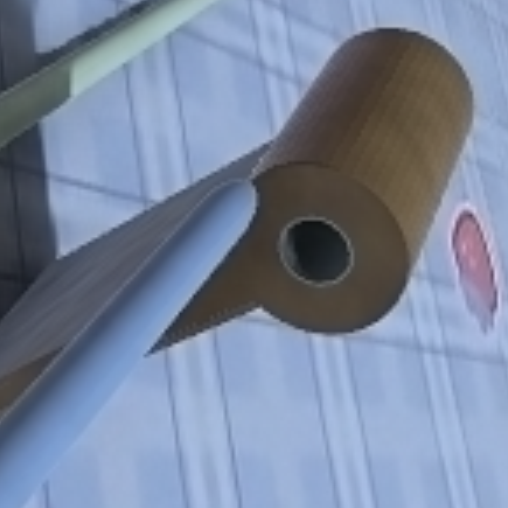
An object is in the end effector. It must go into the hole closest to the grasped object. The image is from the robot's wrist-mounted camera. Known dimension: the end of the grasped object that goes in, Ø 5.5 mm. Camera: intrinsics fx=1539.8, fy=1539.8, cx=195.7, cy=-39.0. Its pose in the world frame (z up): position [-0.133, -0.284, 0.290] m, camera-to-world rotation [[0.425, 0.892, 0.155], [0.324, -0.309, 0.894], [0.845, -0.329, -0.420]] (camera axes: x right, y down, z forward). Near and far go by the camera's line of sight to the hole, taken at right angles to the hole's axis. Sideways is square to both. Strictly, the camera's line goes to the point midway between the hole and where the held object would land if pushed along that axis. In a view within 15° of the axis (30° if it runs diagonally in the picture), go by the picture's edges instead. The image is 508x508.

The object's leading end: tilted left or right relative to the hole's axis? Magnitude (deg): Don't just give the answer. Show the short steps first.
Leading end at (247, 186)
30 mm back along its center line: (115, 341)
If it were straight, that would be at (144, 341)
The difference has a component of 25.8 px left
At about 11.66 px/mm, that's 25.8 / 11.66 = 2.2 mm
Its back end leans asin(2.2 / 30) = 4° that way, so its leading end points right
So: right, 4°

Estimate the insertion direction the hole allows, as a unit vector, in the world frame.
[0.00, 1.00, 0.00]

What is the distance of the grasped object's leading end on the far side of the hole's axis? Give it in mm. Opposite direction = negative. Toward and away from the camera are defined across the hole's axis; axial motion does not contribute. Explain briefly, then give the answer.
Leading end at (247, 186), hole at (315, 251)
Gap along the axis ≈ 0.9 mm
Pushed straight in, it lands at (250, 182)
Its miss has a component of 24.1 px closer to the camera
Scale that way ≈ 8.24 px/mm
Offset = 24.1 / 8.24 = 2.9 mm
So: -2.9

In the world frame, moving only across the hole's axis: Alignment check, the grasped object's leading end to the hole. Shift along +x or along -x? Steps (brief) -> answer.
Move right ≈ 9.4 mm, along [0.79, 0.00, 0.61]
Move farther from the camera ≈ 2.9 mm, along [0.61, 0.00, -0.79]
x: 9.4 × 0.79 + 2.9 × 0.61 = 9.2 mm
So: +x

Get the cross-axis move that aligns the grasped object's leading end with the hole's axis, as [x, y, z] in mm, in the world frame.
[9.2, 0.0, 3.4]

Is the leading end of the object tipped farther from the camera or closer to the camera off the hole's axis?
closer

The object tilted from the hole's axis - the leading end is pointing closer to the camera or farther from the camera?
closer

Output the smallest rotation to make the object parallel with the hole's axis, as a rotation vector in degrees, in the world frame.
[-5, 0, 1]

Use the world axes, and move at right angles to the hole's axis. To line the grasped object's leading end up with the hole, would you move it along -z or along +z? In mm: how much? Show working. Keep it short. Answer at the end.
Move right ≈ 9.4 mm, along [0.79, 0.00, 0.61]
Move farther from the camera ≈ 2.9 mm, along [0.61, 0.00, -0.79]
z: 9.4 × 0.61 + 2.9 × -0.79 = 3.4 mm
So: +z, 3.4 mm

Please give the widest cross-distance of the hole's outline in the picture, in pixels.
71 px

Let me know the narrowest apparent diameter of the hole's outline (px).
59 px
